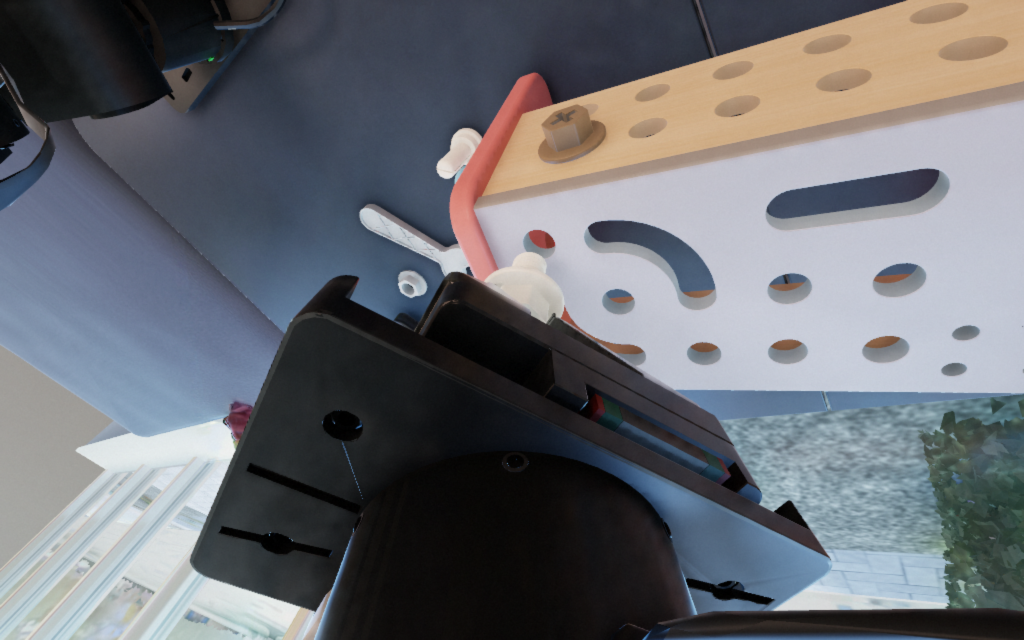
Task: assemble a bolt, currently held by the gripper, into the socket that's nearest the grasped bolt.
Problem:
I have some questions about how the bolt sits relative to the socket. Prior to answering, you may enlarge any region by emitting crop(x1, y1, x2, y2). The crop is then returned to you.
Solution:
crop(480, 190, 600, 310)
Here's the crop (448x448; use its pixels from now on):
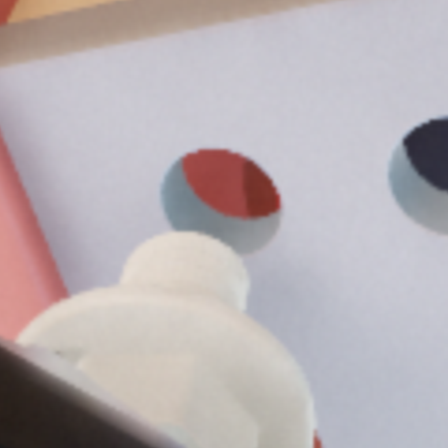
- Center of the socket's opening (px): [220, 204]
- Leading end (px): [191, 272]
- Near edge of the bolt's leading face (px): [212, 229]
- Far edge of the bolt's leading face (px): [172, 313]
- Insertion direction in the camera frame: [0.30, -0.65, 0.69]
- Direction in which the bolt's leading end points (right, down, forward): [0.16, -0.67, 0.72]
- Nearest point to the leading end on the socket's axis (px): [179, 289]
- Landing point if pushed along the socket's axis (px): [232, 187]
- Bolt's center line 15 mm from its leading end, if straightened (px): [153, 350]
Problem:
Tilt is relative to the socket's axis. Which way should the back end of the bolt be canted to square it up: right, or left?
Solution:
It should be canted left.
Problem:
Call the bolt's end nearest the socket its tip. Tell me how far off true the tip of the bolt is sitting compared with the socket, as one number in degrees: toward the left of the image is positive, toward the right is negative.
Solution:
7.9°
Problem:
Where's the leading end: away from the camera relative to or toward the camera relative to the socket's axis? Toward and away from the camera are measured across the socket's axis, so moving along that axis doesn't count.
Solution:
Toward
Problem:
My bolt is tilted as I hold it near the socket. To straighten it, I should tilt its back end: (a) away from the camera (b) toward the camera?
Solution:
a
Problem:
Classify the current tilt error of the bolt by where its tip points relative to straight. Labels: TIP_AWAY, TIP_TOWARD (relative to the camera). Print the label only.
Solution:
TIP_AWAY
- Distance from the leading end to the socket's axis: 3.0 mm
